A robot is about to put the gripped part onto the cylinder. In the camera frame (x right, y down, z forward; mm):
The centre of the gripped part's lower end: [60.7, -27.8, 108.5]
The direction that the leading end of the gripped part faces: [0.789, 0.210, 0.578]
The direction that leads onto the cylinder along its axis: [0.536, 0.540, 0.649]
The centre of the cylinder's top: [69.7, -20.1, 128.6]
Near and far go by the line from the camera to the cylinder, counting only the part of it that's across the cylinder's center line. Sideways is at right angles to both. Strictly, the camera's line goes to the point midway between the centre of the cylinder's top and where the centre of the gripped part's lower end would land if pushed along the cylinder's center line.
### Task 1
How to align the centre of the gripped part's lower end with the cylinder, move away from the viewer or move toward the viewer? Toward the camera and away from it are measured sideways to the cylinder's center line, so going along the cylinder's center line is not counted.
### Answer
away

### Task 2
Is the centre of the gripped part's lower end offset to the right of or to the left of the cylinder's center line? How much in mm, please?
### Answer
4.3 mm right

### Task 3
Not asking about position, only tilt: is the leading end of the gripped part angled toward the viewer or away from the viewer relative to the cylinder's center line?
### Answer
away

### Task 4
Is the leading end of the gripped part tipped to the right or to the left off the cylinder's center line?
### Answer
right
